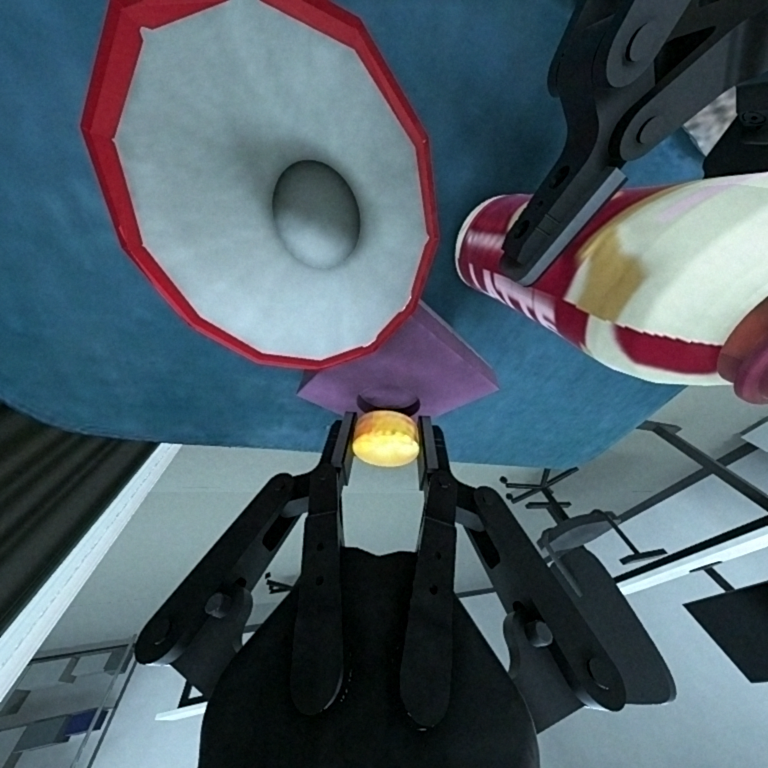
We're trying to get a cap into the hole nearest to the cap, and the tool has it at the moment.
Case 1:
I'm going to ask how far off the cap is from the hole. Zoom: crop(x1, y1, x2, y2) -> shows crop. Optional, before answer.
crop(320, 350, 460, 490)
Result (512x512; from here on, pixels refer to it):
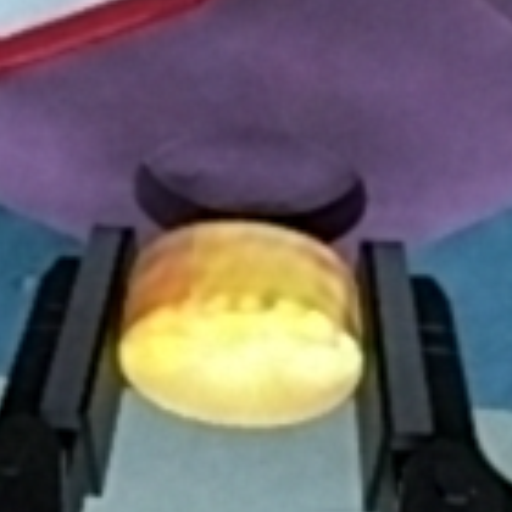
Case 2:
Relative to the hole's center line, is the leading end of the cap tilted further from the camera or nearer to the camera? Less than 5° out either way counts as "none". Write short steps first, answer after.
Leading end at (241, 287)
10 mm back along its center line: (238, 337)
If it were straight, that would be at (237, 343)
The difference has a component of 4.4 px nearer to the camera
At about 2.48 px/mm, that's 4.4 / 2.48 = 1.8 mm
Its rear end leans asin(1.8 / 10) = 10° that way, so its leading end points further from the camera
Answer: Further
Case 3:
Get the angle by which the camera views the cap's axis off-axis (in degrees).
53°
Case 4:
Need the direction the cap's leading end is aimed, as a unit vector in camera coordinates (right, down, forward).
[0.06, -0.67, 0.74]
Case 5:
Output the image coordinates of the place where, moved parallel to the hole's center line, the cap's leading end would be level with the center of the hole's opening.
(249, 190)
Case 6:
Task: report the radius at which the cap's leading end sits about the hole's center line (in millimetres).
3.2 mm
